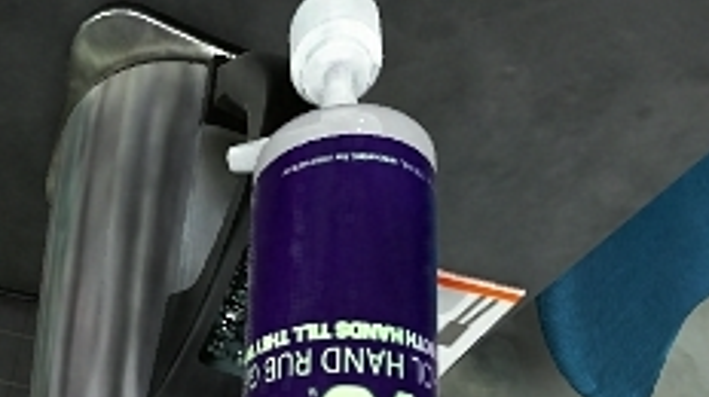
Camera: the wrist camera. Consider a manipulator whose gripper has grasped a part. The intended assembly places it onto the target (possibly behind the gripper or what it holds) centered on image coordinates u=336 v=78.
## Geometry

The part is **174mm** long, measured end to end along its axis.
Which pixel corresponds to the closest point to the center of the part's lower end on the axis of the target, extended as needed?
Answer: [341, 155]

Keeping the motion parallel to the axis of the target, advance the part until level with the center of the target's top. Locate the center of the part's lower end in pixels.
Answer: [336, 83]

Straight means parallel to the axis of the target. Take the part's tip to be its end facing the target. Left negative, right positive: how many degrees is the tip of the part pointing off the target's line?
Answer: 4°

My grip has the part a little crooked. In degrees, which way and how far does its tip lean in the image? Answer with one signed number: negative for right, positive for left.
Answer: -4°

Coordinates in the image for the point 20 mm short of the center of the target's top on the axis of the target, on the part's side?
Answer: [339, 121]

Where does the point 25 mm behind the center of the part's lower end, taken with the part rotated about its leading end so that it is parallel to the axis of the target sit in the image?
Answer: [345, 225]

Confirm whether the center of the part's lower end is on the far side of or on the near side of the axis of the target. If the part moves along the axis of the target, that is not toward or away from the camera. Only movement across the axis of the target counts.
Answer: Far side

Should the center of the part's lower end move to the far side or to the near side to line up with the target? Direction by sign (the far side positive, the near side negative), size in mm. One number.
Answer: -2

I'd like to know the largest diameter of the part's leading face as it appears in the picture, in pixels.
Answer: 171 px

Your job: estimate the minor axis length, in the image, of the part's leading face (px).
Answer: 108 px

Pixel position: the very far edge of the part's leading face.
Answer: [346, 207]

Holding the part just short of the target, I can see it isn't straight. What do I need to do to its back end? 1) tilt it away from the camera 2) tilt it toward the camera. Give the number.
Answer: 2

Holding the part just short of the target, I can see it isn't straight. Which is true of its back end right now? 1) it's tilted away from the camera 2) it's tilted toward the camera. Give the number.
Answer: 1

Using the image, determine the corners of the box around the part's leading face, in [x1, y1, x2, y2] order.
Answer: [259, 98, 428, 208]
